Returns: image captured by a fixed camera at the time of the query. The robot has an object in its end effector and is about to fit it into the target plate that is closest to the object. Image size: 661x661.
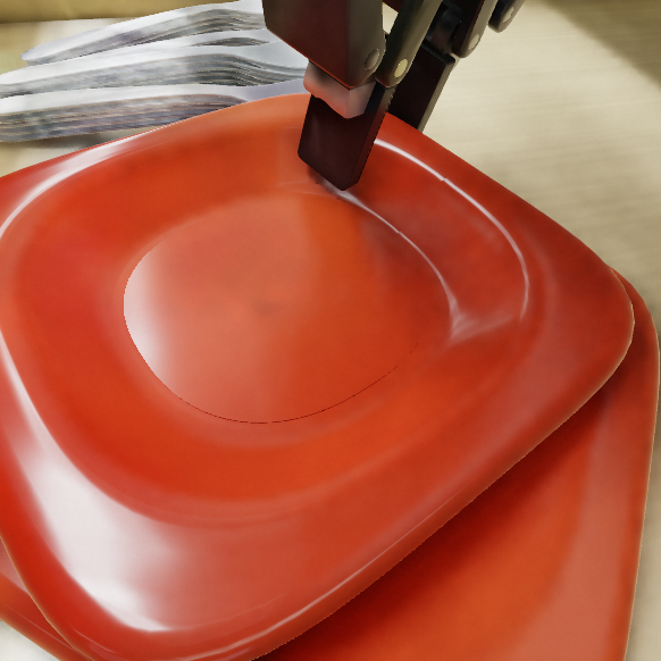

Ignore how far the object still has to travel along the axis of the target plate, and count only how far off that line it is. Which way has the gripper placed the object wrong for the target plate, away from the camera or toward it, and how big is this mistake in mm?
Away from the camera, 20.1 mm.
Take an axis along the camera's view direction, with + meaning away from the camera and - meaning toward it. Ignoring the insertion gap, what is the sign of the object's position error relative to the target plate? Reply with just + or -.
+
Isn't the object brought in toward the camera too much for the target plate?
No
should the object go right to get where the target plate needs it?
yes
